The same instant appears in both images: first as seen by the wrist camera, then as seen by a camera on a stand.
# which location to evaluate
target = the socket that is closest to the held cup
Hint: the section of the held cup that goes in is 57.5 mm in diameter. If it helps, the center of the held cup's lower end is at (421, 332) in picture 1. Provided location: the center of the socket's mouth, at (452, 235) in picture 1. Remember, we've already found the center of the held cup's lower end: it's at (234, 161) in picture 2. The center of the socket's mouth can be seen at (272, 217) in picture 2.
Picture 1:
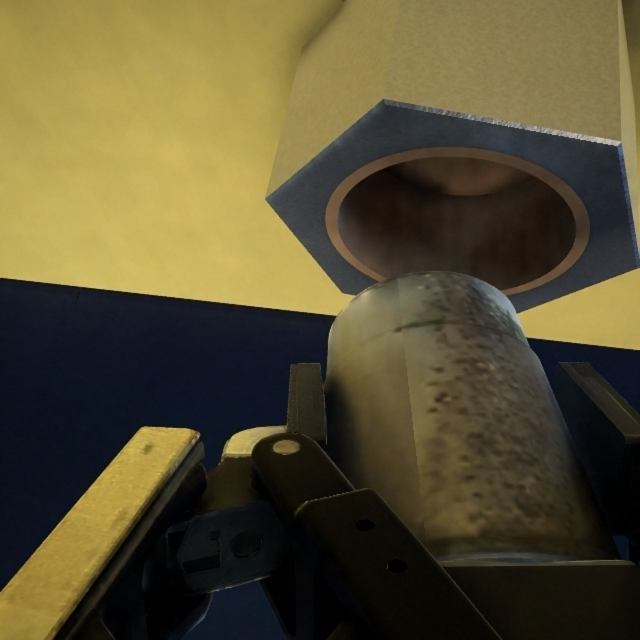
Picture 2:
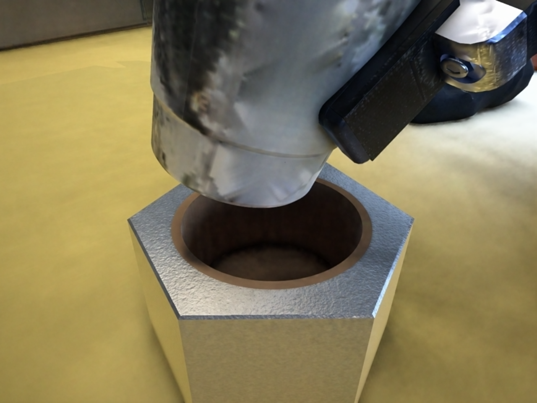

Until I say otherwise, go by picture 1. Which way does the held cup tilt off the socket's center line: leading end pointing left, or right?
left

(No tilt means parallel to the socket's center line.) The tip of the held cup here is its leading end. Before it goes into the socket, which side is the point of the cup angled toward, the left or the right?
It's angled toward the left.

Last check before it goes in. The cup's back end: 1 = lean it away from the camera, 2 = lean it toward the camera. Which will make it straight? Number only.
1

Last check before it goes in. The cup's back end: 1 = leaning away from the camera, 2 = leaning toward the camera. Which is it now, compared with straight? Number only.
2

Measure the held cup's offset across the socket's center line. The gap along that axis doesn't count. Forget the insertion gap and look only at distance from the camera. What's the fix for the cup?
Move it toward the camera.
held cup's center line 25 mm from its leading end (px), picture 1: (433, 414)
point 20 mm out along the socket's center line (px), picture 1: (445, 302)
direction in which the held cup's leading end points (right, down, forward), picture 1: [-0.02, -0.77, 0.64]
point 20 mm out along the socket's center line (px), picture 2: (273, 165)
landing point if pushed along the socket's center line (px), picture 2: (236, 223)
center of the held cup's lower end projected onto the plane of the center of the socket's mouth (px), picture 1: (429, 256)

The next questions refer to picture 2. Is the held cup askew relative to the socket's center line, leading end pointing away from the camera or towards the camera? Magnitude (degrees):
2° away

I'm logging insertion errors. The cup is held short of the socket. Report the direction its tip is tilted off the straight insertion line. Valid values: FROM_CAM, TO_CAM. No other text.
FROM_CAM

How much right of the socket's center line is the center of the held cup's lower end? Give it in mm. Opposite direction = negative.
-12

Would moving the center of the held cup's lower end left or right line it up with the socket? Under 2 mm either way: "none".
right
